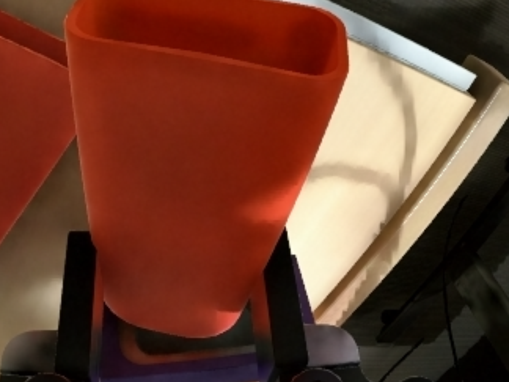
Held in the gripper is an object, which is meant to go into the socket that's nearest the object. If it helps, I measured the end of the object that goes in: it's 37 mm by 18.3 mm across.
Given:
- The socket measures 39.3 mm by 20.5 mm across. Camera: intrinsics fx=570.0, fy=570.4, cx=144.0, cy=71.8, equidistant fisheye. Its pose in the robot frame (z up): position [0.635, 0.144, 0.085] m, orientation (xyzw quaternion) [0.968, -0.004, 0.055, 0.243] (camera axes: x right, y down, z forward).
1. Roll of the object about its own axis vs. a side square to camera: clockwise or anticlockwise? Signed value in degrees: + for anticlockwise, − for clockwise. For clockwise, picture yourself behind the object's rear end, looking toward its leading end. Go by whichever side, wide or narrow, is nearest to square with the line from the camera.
-5

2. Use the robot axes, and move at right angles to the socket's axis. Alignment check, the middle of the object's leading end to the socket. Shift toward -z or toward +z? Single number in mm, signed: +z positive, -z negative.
2.3

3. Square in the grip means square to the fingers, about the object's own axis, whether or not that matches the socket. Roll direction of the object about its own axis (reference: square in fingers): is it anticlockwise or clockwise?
Clockwise

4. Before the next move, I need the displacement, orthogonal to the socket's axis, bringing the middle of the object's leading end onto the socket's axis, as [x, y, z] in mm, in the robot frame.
[9.0, -0.5, 2.3]

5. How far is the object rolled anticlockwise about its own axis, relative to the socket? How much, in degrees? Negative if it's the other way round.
-19

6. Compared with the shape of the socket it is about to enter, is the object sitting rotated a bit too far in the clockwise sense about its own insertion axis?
Yes

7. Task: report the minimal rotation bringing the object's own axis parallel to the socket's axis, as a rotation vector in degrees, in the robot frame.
[1, 0, -1]

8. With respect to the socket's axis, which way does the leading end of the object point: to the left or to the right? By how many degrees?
1 deg right

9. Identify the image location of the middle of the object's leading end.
(169, 311)

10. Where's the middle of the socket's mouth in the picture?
(199, 320)

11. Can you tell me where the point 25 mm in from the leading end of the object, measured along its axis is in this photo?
(175, 270)

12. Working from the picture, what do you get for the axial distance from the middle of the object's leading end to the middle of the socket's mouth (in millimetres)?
2.9

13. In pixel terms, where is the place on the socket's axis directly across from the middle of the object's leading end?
(200, 316)

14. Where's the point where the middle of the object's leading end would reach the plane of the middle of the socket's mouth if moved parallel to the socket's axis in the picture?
(168, 315)
